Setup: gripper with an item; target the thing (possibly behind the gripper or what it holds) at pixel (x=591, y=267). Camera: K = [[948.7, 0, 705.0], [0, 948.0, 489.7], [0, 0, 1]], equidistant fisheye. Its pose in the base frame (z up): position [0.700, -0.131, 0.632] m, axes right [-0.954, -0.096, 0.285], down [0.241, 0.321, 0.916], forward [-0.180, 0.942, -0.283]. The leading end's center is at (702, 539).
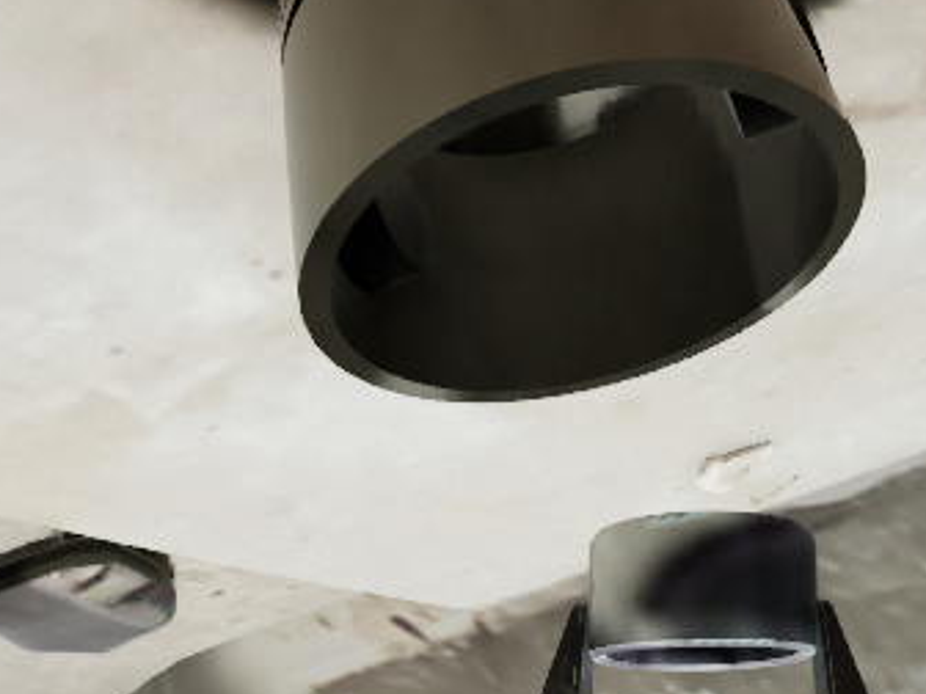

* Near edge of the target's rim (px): (538, 101)
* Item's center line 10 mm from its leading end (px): (704, 615)
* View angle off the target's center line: 59°
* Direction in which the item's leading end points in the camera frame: [-0.02, -0.96, 0.29]
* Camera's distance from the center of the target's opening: 10.1 cm
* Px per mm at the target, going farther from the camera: 4.9
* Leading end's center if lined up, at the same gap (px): (649, 466)
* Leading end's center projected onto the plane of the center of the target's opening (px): (655, 384)
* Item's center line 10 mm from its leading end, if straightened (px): (724, 611)
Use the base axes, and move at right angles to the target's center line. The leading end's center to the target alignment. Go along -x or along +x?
+x
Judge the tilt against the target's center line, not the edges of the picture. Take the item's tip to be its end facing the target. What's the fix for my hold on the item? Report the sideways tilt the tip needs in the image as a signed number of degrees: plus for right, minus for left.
-15°
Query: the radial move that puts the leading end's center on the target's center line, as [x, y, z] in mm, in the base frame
[8.6, -33.6, 0.0]
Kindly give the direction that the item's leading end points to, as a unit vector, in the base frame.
[-0.26, -0.03, -0.96]
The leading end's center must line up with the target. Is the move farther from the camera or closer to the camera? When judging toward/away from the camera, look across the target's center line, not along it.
Closer
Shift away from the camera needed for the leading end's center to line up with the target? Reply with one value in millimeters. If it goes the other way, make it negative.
-34.6
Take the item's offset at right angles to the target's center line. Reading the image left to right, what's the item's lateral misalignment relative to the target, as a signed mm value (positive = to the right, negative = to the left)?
+3.3 mm
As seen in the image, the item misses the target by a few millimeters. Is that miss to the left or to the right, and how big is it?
To the right, 3.3 mm
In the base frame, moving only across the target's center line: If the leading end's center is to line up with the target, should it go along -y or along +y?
-y
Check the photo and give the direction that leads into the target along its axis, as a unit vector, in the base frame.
[0.00, 0.00, -1.00]
